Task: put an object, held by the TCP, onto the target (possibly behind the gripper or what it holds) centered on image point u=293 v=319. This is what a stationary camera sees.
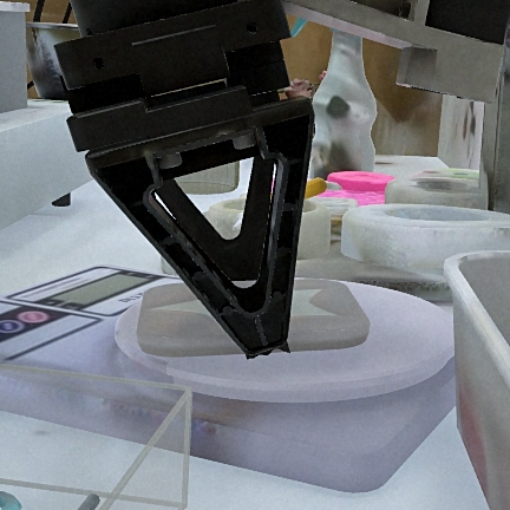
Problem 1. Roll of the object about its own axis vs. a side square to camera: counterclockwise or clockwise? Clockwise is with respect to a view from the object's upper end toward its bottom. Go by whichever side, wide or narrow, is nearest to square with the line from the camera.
counterclockwise
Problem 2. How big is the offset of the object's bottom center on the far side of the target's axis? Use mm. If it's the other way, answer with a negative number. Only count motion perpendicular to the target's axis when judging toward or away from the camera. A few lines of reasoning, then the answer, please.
Bottom at (252, 322), target at (293, 319)
Gap along the axis ≈ 4.3 mm
Pushed straight on, it lands at (252, 334)
Its miss has a component of 14.8 px towards the camera
Scale that way ≈ 0.84 px/mm
Offset = 14.8 / 0.84 = 17.6 mm
Answer: -17.6
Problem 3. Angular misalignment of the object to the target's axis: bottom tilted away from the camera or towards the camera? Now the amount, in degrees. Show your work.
If it were straight, the object would be seen about 73° from end-on
It's seen about 75° from end-on
Its upper end leans 75 - 73 = 2° away from the camera, so its bottom points towards the camera
Answer: 2 degrees towards
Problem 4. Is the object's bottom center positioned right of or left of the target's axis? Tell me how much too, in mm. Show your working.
Bottom at (252, 322), target at (293, 319)
Gap along the axis ≈ 4.3 mm
Pushed straight on, it lands at (252, 334)
Its miss has a component of 41.1 px left
Scale that way ≈ 2.81 px/mm
Offset = 41.1 / 2.81 = 14.6 mm
Answer: 14.6 mm left
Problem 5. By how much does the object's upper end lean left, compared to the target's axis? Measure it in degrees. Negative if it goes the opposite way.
2
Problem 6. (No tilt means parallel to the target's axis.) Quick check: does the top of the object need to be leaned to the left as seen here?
No.
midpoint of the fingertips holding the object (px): (254, 312)
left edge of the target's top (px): (116, 317)
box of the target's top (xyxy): [115, 276, 461, 380]
